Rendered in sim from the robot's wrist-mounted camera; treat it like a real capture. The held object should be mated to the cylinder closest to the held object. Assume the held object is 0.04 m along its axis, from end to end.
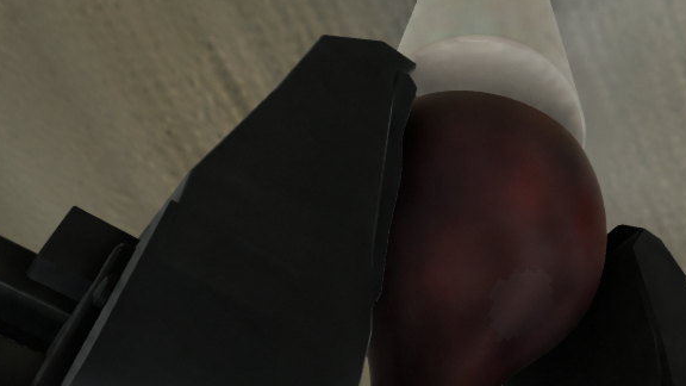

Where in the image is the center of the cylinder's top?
(477, 143)
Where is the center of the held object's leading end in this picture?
(480, 171)
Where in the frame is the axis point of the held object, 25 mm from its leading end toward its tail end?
(436, 353)
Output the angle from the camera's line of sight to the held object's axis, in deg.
51°
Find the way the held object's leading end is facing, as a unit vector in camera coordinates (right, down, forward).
[0.21, -0.72, 0.66]
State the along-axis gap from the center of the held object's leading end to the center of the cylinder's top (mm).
8.5 mm
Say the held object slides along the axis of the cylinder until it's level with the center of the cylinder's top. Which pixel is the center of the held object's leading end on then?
(481, 144)
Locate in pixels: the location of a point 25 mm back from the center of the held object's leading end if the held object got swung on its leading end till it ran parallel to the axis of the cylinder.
(475, 284)
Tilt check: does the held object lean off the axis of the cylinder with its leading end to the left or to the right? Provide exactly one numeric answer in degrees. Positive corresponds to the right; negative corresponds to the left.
+9
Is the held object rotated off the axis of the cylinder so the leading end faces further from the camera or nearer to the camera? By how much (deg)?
nearer, 25°
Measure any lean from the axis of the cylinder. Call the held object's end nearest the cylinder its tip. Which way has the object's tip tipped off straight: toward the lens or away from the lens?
Toward the lens, by 25°.
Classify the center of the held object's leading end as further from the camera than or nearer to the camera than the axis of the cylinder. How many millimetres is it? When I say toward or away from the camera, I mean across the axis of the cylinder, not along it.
further, 0.2 mm
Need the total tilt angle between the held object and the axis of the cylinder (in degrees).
26°
